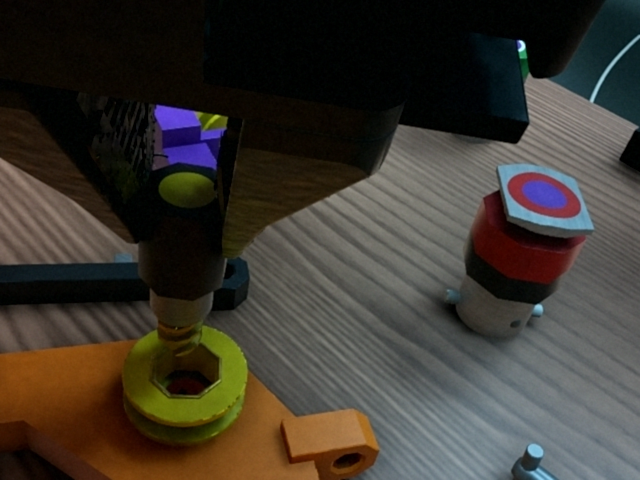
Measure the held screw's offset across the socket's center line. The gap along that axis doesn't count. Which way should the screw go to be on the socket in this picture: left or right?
right
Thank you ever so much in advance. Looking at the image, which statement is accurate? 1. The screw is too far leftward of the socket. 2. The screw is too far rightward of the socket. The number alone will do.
1
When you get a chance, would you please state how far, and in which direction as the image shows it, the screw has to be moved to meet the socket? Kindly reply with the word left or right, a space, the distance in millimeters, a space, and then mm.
right 2.2 mm
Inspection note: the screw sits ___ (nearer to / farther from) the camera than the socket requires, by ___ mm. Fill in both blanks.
Farther from, 6.2 mm
